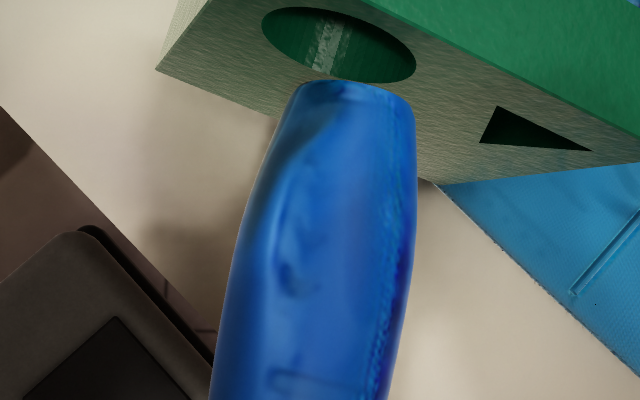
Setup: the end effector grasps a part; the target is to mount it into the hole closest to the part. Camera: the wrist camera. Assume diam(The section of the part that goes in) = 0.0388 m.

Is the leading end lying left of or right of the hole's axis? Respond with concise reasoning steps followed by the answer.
Leading end at x=354, y=98, hole at x=338, y=48
Gap along the axis ≈ 12.5 mm
Pushed straight in, it lands at x=368, y=50
Its miss has a component of 29.5 px right
Scale that way ≈ 4.08 px/mm
Offset = 29.5 / 4.08 = 7.2 mm
So: Right
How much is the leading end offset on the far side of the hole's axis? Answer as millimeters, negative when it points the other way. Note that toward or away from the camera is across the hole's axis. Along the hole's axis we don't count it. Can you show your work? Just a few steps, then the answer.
Leading end at x=354, y=98, hole at x=338, y=48
Gap along the axis ≈ 12.5 mm
Pushed straight in, it lands at x=368, y=50
Its miss has a component of 6.5 px towards the camera
Scale that way ≈ 1.6 px/mm
Offset = 6.5 / 1.6 = 4.1 mm
So: -4.1
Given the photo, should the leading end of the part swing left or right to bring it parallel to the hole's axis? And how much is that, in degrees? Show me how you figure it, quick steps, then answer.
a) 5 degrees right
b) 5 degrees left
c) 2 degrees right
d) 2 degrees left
Leading end at x=354, y=98
50 mm back along its center line: x=314, y=306
If it were straight, that would be at x=295, y=301
The difference has a component of 19.9 px right
At about 4.41 px/mm, that's 19.9 / 4.41 = 4.5 mm
Its tail end leans asin(4.5 / 50) = 5° that way, so its leading end points left
So: a
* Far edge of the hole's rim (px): x=331, y=75
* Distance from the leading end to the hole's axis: 8.3 mm
